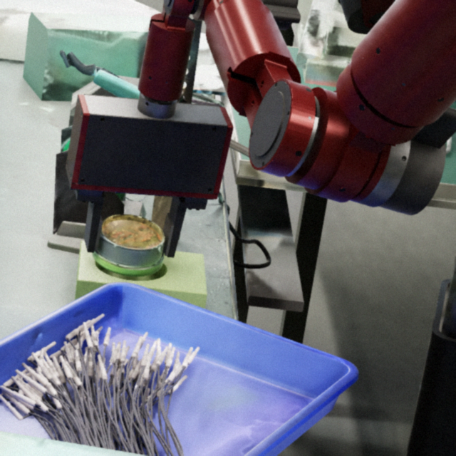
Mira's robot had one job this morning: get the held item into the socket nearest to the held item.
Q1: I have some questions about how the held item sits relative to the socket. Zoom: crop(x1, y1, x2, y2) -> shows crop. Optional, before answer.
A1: crop(40, 180, 210, 350)
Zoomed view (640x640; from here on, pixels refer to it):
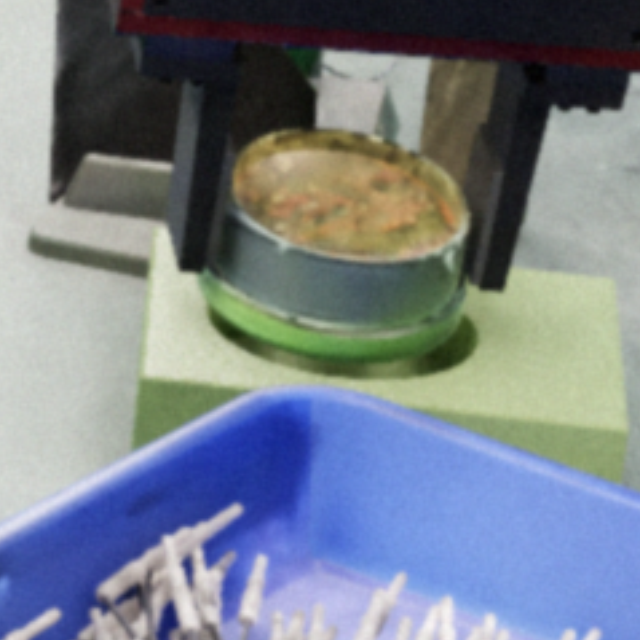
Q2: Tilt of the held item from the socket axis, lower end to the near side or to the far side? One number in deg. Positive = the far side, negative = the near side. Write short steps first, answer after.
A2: Lower end at x=328, y=290
30 mm back along its center line: x=347, y=198
If it were straight, that would be at x=341, y=188
The difference has a component of 7.2 px to the near side
At about 1.37 px/mm, that's 7.2 / 1.37 = 5.3 mm
Its rear end leans asin(5.3 / 30) = 10° that way, so its lower end points to the far side
So: 10
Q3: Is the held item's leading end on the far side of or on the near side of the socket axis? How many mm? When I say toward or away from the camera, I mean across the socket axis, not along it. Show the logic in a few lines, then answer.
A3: Lower end at x=328, y=290, socket at x=342, y=323
Gap along the axis ≈ 7.2 mm
Pushed straight in, it lands at x=325, y=314
Its miss has a component of 6.7 px to the far side
Scale that way ≈ 1.43 px/mm
Offset = 6.7 / 1.43 = 4.7 mm
So: 4.7 mm to the far side
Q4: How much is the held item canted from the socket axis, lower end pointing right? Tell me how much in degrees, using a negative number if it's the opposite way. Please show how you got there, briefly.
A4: Lower end at x=328, y=290
30 mm back along its center line: x=347, y=198
If it were straight, that would be at x=341, y=188
The difference has a component of 7.2 px right
At about 3.7 px/mm, that's 7.2 / 3.7 = 1.9 mm
Its rear end leans asin(1.9 / 30) = 4° that way, so its lower end points left
So: -4
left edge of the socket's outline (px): x=206, y=305
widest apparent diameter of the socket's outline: 274 px
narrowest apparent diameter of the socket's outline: 106 px
